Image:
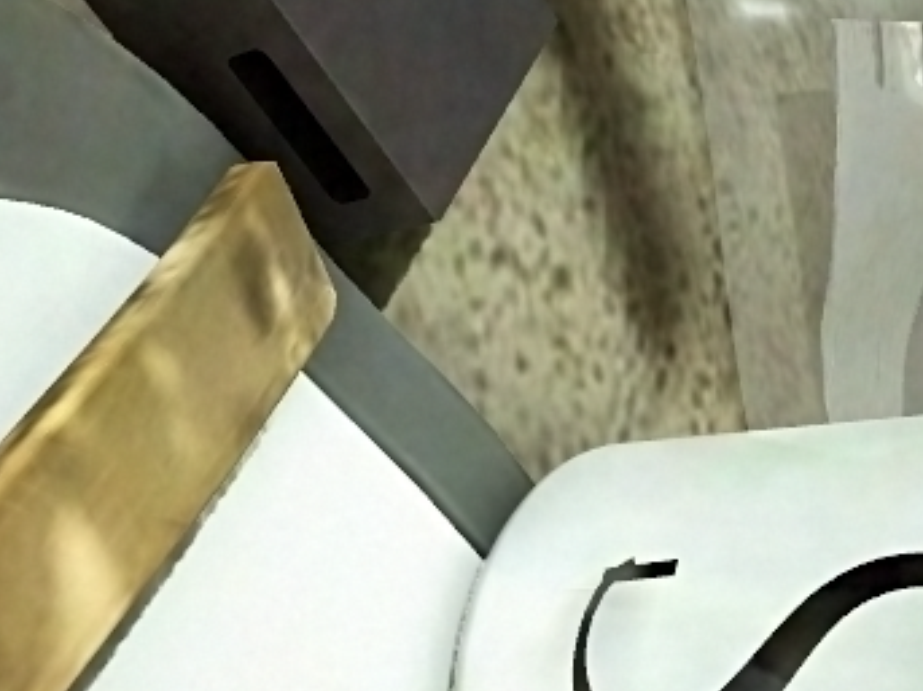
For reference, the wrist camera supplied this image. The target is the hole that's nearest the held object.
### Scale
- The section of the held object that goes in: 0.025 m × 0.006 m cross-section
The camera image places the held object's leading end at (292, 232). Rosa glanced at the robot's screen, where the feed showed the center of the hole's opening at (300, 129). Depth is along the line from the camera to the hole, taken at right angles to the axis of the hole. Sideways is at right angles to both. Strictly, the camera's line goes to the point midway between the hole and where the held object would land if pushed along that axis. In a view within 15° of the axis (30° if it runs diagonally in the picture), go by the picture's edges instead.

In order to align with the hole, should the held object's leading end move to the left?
yes
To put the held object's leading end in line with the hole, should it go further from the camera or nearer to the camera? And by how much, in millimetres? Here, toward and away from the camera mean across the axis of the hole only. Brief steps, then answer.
Leading end at (292, 232), hole at (300, 129)
Gap along the axis ≈ 11.5 mm
Pushed straight in, it lands at (329, 176)
Its miss has a component of 22.7 px further from the camera
Scale that way ≈ 4.56 px/mm
Offset = 22.7 / 4.56 = 5.0 mm
So: nearer, 5.0 mm
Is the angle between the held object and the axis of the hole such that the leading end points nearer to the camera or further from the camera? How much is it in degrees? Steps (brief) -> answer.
If it were straight, the held object would be seen about 54° from end-on
It's seen about 34° from end-on
Its tail end leans 54 - 34 = 20° nearer to the camera, so its leading end points further from the camera
So: further, 20°
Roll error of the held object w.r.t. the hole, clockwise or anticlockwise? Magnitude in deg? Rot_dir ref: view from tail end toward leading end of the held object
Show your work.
Across its leading end, its midline runs from (259, 159) to (323, 302)
Matched to the hole, that would run from (250, 162) to (332, 299)
So it's rolled about 8° clockwise
So: clockwise, 8°
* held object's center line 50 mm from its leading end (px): (141, 432)
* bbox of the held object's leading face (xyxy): [246, 157, 337, 303]
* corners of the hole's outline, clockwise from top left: (223, 59), (261, 46), (374, 196), (336, 205)
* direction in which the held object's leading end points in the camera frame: [0.24, -0.54, 0.81]
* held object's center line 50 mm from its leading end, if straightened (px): (106, 514)
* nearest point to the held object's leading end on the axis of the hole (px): (262, 185)
